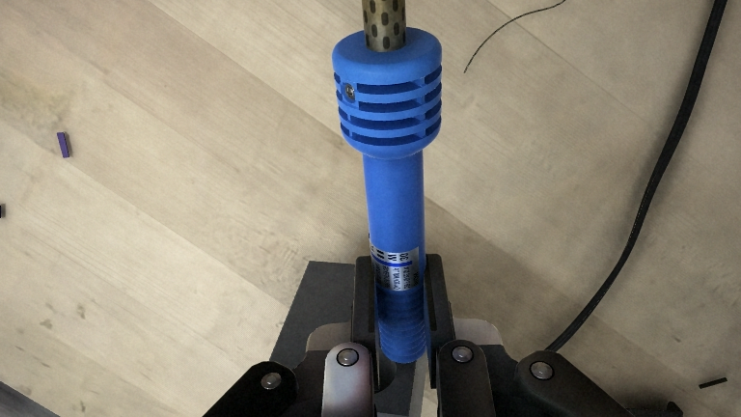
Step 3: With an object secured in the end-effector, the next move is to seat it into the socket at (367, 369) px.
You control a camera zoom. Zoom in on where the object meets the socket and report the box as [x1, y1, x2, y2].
[300, 167, 550, 417]
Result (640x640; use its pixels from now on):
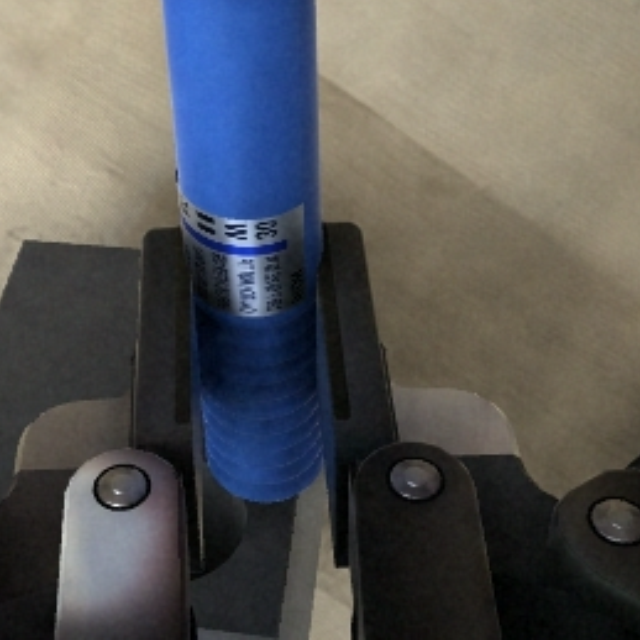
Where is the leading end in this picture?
(265,453)
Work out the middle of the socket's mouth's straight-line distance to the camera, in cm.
20.4 cm
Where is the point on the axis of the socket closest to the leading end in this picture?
(165,467)
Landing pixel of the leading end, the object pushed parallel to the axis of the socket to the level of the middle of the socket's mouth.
(268,503)
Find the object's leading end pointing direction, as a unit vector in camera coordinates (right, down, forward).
[0.08, 0.78, 0.62]
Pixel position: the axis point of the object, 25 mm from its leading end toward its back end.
(258,333)
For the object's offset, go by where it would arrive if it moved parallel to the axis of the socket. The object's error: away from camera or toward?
Away from the camera.
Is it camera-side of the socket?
No.
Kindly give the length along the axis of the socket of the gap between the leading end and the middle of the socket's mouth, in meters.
0.0113
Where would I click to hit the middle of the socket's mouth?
(171,517)
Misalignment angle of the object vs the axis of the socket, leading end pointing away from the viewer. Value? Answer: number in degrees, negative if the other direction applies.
2
